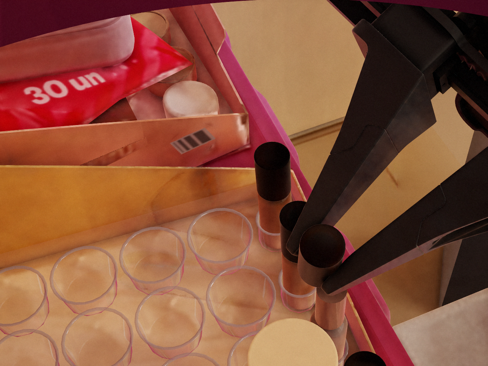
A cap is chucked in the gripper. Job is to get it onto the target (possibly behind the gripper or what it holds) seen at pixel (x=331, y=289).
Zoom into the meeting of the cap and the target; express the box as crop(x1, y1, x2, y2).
crop(250, 190, 410, 350)
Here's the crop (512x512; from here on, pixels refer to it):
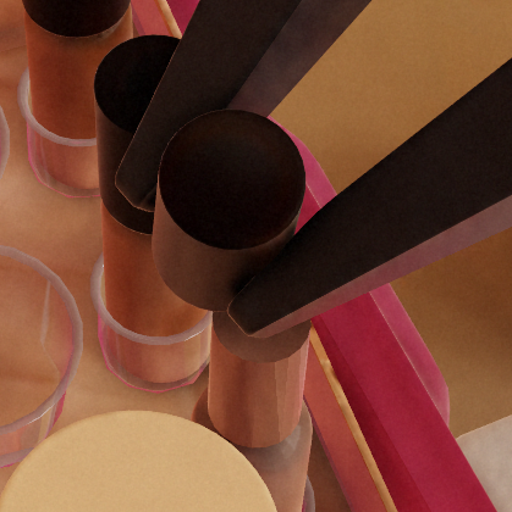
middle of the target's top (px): [261, 319]
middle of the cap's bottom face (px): [219, 247]
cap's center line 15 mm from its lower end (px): [226, 206]
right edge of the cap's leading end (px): [288, 253]
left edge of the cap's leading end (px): [151, 241]
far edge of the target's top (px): [264, 276]
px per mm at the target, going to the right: 9.0
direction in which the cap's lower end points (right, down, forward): [0.04, 0.38, 0.92]
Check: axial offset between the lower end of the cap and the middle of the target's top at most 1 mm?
no
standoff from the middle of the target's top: 13 mm
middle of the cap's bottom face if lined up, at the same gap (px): [266, 257]
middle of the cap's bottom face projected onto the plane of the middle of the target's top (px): [216, 309]
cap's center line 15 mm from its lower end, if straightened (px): [223, 171]
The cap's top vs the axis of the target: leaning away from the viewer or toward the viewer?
toward
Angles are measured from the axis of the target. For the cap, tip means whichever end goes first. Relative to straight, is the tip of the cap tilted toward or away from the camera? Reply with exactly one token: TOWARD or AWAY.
AWAY
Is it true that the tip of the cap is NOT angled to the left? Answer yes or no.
no
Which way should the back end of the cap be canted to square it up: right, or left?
It should be canted left.
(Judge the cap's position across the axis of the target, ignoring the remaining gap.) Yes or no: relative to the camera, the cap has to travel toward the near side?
Yes
